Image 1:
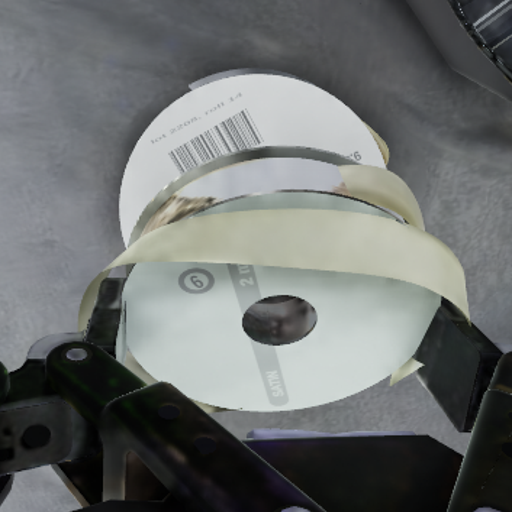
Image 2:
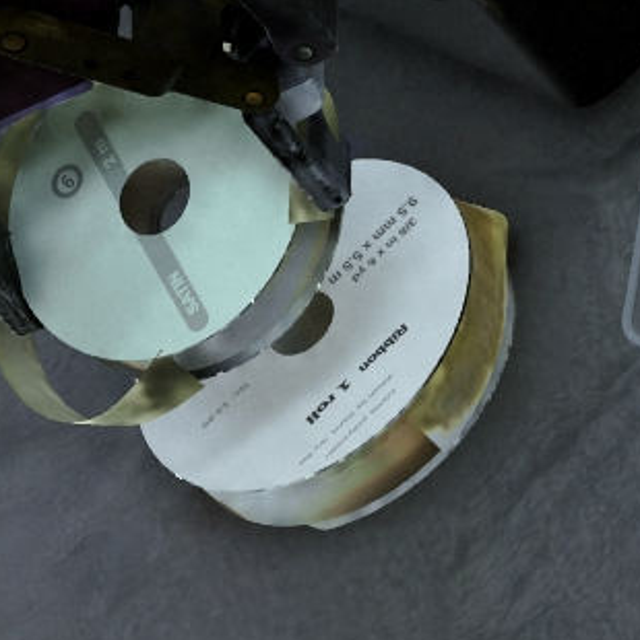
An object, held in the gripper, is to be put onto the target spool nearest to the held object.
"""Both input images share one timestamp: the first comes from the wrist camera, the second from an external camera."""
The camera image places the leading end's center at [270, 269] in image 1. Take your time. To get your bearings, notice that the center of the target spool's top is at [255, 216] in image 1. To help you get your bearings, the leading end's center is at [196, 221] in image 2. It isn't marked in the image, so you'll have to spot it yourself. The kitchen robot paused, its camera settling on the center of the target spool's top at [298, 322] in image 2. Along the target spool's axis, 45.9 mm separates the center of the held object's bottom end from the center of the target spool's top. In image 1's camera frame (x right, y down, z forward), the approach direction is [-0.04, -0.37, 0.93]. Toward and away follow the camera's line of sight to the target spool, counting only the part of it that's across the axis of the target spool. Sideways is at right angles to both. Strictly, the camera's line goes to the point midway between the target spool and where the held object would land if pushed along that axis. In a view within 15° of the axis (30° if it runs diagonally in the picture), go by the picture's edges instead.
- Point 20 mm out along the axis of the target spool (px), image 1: [262, 236]
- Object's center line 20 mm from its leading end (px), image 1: [279, 321]
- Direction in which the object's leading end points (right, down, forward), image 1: [-0.03, -0.64, 0.77]
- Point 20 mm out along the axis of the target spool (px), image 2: [255, 277]
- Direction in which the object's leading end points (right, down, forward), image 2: [0.48, 0.28, 0.83]
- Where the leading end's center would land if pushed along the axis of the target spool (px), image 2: [296, 325]
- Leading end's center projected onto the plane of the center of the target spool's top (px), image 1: [253, 217]
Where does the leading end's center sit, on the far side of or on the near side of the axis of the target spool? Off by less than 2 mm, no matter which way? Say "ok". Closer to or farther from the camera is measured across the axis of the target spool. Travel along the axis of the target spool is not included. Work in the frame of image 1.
ok
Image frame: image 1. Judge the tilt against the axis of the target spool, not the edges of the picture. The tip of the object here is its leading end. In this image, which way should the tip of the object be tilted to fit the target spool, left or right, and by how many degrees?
Left, 7 degrees
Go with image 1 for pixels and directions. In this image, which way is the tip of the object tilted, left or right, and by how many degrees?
Right, 7 degrees
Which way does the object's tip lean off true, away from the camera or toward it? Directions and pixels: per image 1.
Toward
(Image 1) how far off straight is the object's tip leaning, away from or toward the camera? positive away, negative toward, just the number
-17°
